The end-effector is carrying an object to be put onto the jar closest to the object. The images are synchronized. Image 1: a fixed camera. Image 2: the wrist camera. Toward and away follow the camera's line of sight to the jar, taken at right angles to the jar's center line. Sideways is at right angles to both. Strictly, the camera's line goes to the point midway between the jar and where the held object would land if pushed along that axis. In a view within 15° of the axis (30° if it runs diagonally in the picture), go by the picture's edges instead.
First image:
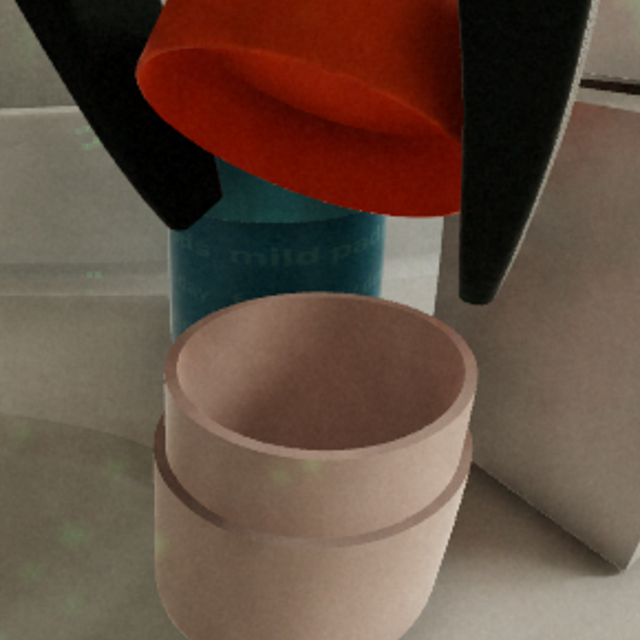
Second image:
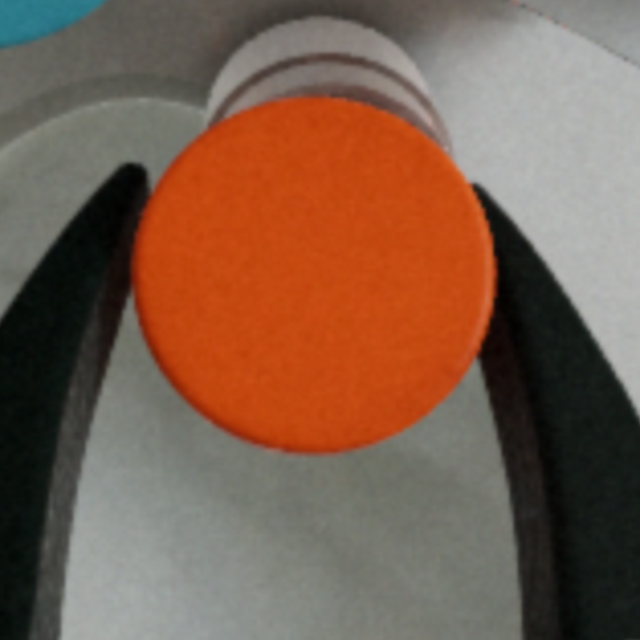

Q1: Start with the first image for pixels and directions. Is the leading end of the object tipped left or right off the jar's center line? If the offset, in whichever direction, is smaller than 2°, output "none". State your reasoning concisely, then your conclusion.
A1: Leading end at (305, 145)
10 mm back along its center line: (325, 86)
If it were straight, that would be at (304, 77)
The difference has a component of 21.1 px right
At about 6.65 px/mm, that's 21.1 / 6.65 = 3.2 mm
Its rear end leans asin(3.2 / 10) = 19° that way, so its leading end points left
Answer: left

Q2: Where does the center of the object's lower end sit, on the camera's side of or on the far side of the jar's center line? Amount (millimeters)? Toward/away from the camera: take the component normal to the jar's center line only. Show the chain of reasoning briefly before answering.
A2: The first image: leading end at (305, 145), jar at (322, 360)
The second image: leading end at (310, 289), jar at (329, 208)
Let g be the gap along the axis, d the offset away from the first image's camera, and s the offset to the right in the first image
s ≈ -4.0 mm
In the first image it looks 30.8 mm out along the axis: 0.85 g + 0.52 d + 0.01 s = 30.8
In the second image it looks 12.8 mm out along the axis: 0.39 g - 0.85 d - 0.37 s = 12.8
Solving: g = 34.7 mm, d = 2.6 mm
Answer: 2.6 mm to the far side

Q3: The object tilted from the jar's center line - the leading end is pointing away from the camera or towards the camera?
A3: towards
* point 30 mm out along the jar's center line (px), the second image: (337, 276)
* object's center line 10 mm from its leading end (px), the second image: (313, 276)
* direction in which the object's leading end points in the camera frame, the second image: [0.04, 0.21, 0.98]
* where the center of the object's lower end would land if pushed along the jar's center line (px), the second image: (305, 207)
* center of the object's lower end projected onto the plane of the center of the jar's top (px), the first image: (298, 351)
